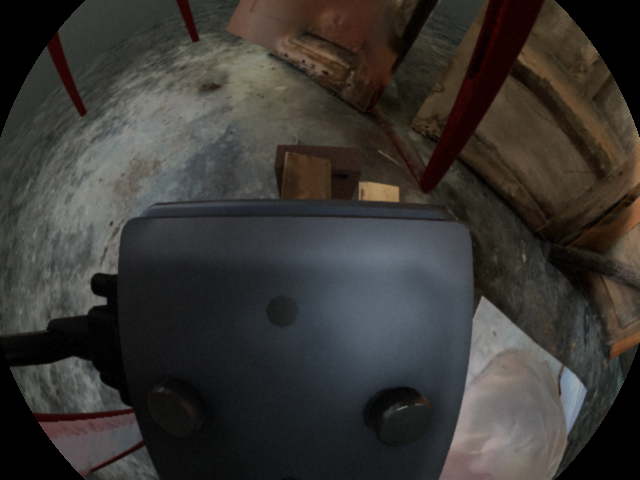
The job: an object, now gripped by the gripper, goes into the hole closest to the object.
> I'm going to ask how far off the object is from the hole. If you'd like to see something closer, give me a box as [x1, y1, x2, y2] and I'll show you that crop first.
[230, 100, 360, 230]
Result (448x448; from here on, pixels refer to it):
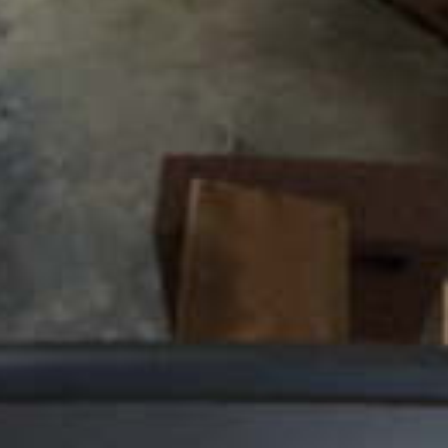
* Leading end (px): (270, 198)
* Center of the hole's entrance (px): (332, 261)
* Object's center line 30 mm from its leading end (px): (266, 288)
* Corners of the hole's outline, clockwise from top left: (259, 249), (407, 256), (403, 273), (259, 266)
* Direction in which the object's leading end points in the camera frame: [0.01, -0.95, 0.31]
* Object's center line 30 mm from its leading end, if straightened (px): (266, 285)
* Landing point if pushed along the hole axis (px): (270, 194)
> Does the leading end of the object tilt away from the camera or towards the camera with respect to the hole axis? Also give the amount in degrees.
Towards, 2 deg
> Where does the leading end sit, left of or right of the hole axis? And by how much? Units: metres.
Left, 0.0185 m
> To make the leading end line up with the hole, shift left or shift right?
Right
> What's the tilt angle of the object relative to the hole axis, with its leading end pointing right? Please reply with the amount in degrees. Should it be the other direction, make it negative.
0
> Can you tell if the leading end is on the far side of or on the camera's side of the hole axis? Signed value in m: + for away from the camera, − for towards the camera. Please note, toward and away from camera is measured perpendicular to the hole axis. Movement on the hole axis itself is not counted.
-0.0317
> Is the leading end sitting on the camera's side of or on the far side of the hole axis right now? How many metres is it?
Camera's side, 0.0317 m
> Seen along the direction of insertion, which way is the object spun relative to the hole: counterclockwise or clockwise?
It's spun clockwise.
